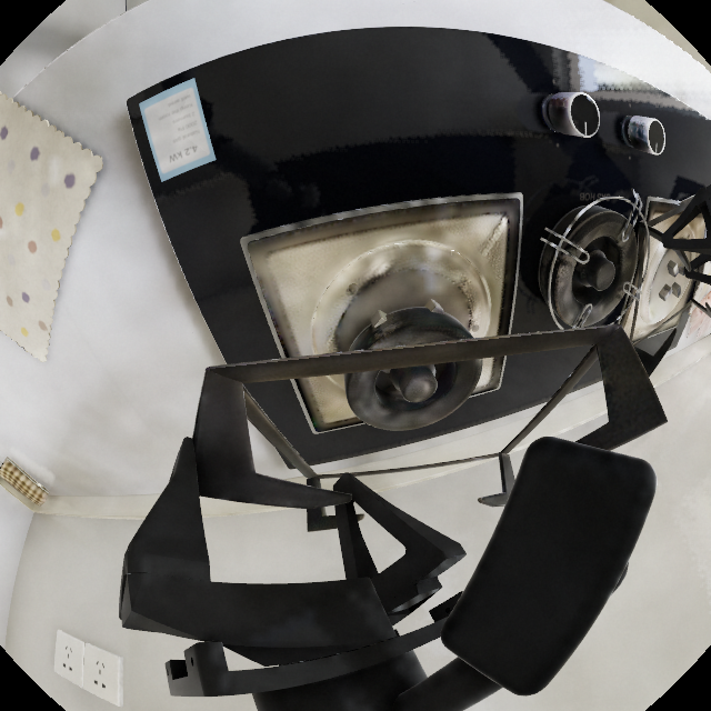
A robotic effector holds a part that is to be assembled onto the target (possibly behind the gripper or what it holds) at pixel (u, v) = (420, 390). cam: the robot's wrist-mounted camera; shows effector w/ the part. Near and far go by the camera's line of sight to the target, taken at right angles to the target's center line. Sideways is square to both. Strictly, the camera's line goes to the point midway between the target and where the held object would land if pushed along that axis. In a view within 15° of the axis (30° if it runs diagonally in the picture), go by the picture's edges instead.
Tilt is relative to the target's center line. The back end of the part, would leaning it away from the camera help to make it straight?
No
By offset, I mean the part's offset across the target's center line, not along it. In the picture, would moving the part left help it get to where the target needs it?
No
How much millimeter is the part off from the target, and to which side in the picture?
12.4 mm to the left
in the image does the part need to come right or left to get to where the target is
right
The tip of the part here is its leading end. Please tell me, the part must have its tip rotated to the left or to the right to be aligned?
To the left.
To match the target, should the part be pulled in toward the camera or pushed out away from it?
Pushed out
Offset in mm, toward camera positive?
8.4 mm
